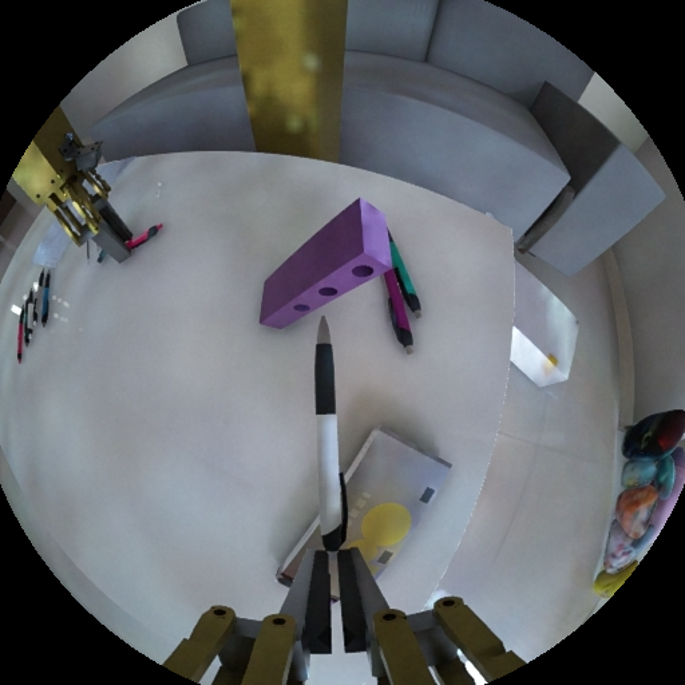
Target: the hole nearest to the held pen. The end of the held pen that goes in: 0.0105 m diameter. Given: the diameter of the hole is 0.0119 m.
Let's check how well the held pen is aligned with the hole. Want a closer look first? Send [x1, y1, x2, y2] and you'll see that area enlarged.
[240, 240, 380, 380]
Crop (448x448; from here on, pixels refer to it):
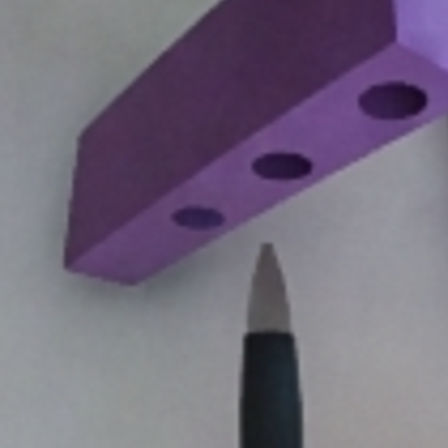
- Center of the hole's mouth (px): [282, 166]
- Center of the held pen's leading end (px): [267, 244]
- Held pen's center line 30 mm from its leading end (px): [270, 409]
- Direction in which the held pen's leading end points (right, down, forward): [-0.04, -0.95, 0.30]
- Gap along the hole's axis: 18.6 mm
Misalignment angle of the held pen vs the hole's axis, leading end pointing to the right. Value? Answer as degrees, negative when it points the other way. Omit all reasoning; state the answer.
-2
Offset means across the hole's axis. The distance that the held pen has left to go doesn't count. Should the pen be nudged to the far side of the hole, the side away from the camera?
Yes
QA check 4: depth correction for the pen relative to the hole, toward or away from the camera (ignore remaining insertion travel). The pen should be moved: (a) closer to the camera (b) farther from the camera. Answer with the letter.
b
